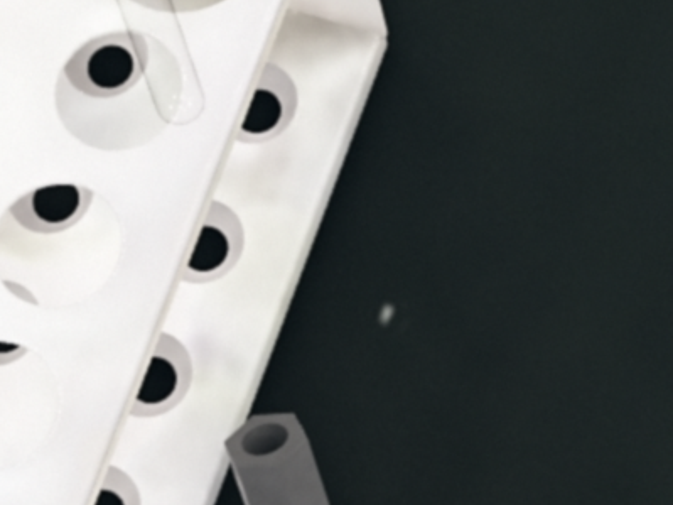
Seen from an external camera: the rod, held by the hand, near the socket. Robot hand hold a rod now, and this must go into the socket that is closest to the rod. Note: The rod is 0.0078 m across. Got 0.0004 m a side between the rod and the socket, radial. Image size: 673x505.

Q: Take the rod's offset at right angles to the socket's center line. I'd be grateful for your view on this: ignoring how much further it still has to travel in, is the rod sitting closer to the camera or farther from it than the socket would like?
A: closer

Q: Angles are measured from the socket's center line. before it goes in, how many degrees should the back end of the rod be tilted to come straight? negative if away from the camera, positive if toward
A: -6°

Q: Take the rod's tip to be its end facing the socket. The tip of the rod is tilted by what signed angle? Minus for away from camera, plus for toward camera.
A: -6°

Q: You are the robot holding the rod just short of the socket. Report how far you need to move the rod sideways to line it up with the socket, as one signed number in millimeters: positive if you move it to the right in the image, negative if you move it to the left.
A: -4.4 mm

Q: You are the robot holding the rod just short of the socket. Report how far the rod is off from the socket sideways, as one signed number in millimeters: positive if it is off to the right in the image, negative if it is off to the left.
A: +4.4 mm

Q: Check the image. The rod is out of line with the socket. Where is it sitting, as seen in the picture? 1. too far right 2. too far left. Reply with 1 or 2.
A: 1
